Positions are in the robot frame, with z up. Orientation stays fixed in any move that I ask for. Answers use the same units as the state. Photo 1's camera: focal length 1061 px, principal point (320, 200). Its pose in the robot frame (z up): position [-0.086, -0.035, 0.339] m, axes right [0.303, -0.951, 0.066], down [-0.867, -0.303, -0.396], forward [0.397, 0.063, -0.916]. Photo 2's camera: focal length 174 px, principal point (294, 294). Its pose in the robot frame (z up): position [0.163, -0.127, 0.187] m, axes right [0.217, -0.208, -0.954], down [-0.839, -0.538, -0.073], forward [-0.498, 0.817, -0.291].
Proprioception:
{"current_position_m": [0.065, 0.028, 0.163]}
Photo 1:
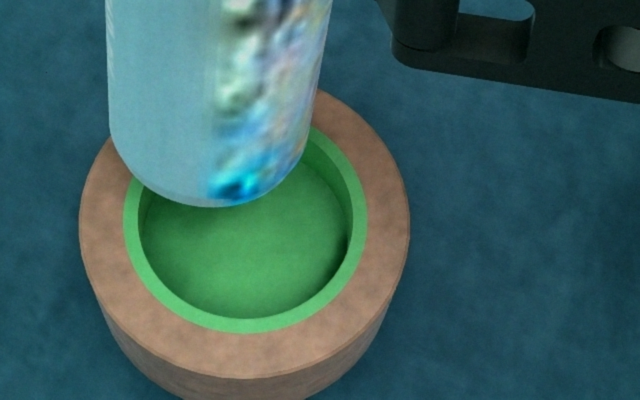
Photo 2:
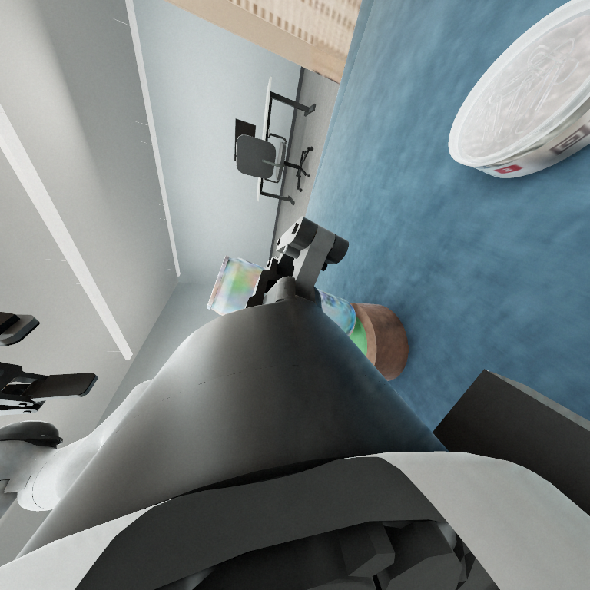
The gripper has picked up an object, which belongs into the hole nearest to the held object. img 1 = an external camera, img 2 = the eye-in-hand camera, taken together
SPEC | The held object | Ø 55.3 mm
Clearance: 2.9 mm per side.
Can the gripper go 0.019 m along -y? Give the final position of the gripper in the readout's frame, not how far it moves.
[0.065, 0.009, 0.163]
